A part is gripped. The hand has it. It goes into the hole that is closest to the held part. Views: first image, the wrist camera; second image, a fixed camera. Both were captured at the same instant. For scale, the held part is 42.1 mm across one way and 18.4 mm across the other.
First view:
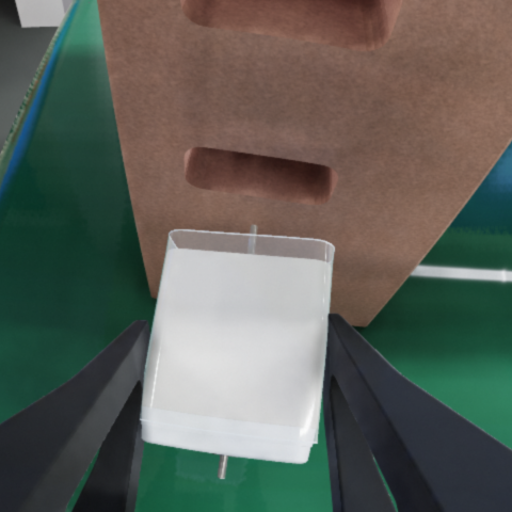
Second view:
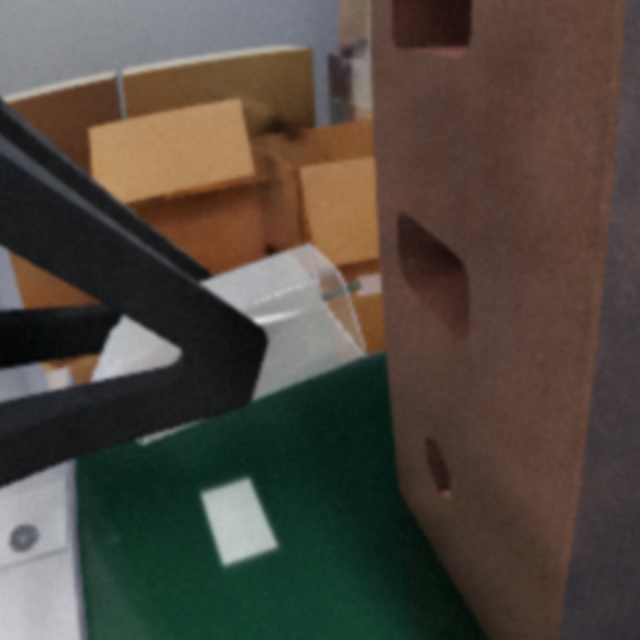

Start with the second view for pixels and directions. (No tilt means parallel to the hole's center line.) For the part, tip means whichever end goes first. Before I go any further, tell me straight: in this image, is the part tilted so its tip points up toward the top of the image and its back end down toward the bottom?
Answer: Yes

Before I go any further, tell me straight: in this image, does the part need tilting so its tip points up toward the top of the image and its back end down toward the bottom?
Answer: No

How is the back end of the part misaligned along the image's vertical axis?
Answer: Tilted down

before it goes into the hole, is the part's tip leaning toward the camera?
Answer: yes
